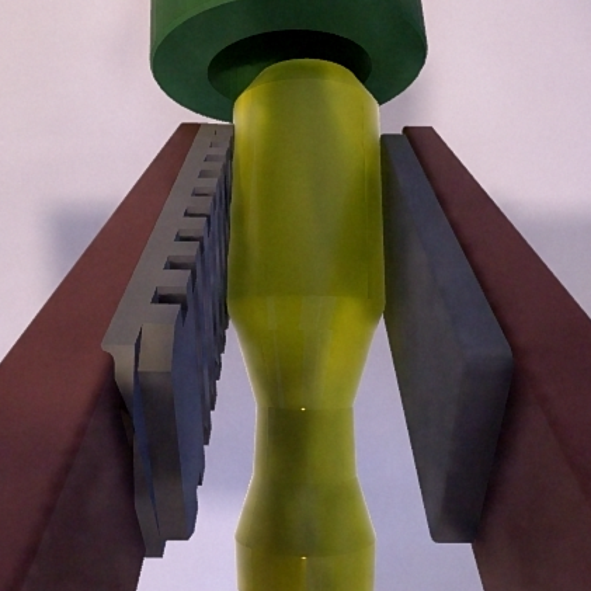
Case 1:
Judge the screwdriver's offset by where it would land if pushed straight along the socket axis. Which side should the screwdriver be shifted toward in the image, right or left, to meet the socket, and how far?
Left, 2.0 mm
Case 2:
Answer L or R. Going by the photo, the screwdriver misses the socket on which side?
R
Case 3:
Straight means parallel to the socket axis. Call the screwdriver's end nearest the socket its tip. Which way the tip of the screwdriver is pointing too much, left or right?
It points too much to the right.
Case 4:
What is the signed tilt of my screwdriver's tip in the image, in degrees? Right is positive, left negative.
3°
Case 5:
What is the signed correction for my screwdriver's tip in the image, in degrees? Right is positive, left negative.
-3°
